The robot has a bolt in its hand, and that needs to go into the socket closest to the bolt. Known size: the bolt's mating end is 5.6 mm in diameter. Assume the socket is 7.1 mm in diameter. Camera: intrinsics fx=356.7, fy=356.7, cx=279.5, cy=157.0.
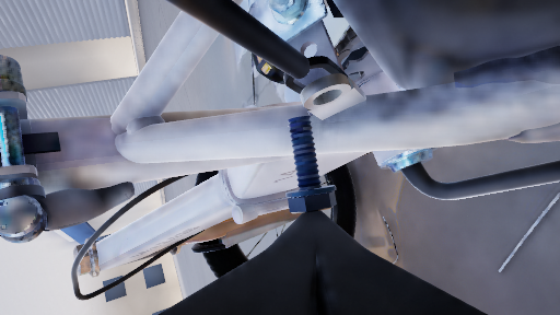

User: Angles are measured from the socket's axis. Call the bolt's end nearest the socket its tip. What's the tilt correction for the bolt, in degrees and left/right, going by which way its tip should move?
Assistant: 11° left

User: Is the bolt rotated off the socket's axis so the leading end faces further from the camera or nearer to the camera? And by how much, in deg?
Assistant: 10 degrees nearer

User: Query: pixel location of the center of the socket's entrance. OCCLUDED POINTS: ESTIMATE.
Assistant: (327, 97)

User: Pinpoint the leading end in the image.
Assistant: (298, 118)

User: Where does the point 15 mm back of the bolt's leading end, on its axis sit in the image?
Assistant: (308, 180)

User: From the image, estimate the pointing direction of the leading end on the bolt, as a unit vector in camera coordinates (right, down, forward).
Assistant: [-0.15, -0.99, 0.06]

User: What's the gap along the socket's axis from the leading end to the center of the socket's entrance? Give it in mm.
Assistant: 3 mm

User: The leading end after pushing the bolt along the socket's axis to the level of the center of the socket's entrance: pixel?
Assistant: (295, 109)

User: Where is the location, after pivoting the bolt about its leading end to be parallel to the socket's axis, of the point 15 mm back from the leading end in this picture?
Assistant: (319, 177)
